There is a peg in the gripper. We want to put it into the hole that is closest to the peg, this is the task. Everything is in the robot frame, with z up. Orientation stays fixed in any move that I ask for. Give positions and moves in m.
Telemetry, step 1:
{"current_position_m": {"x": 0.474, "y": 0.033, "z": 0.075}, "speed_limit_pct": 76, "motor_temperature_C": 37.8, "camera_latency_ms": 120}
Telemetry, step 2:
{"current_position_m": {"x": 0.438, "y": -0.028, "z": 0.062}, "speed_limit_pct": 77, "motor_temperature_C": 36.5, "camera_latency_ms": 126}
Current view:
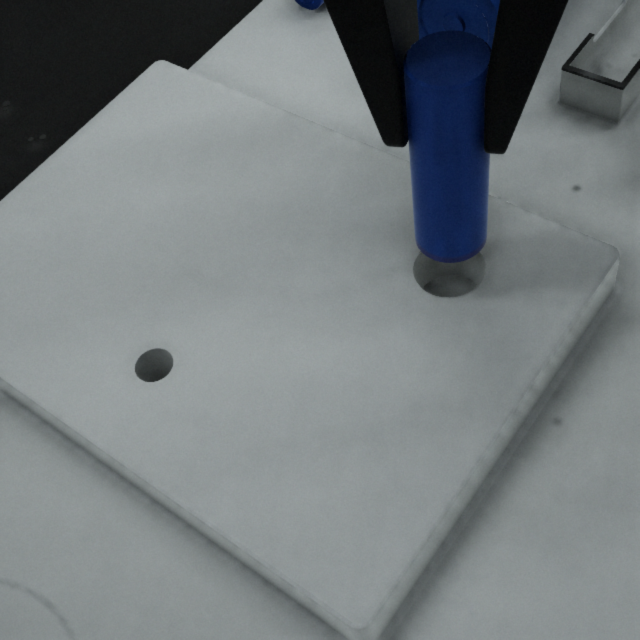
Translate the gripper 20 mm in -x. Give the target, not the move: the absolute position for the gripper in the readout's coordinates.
{"x": 0.418, "y": -0.028, "z": 0.062}

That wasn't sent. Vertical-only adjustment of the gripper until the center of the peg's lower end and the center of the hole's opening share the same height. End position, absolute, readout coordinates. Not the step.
{"x": 0.438, "y": -0.028, "z": 0.050}

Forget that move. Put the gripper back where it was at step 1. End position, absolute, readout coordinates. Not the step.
{"x": 0.474, "y": 0.033, "z": 0.075}
